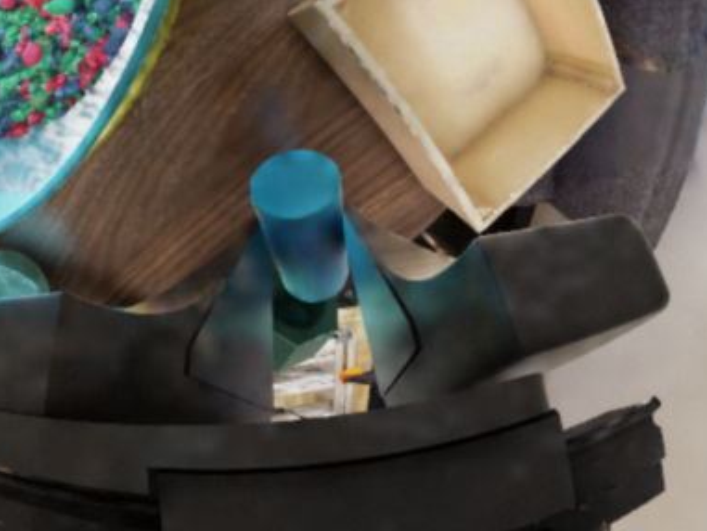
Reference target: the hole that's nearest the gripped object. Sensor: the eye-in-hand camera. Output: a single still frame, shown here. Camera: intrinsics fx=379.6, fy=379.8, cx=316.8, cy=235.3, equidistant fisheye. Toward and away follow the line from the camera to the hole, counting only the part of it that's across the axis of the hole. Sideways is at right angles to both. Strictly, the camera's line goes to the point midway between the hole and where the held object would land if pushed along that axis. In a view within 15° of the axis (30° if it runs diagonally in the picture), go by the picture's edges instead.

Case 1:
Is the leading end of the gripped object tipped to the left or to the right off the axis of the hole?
right
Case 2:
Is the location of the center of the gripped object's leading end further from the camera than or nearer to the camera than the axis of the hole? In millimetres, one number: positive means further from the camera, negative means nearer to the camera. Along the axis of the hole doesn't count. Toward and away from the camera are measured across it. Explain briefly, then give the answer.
Leading end at (314, 272), hole at (297, 301)
Gap along the axis ≈ 29.6 mm
Pushed straight in, it lands at (297, 302)
Its miss has a component of 1.3 px nearer to the camera
Scale that way ≈ 1.68 px/mm
Offset = 1.3 / 1.68 = 0.8 mm
Answer: -0.8
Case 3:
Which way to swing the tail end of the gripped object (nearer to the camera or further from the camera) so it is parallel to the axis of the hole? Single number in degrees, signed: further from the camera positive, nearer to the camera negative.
+14
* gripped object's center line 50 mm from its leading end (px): (298, 200)
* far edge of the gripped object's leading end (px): (327, 245)
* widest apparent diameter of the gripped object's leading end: 66 px
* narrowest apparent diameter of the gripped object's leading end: 57 px
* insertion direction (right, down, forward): [-0.30, 0.59, 0.75]
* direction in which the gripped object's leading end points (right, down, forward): [0.10, 0.56, 0.82]
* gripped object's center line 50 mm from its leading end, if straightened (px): (358, 196)
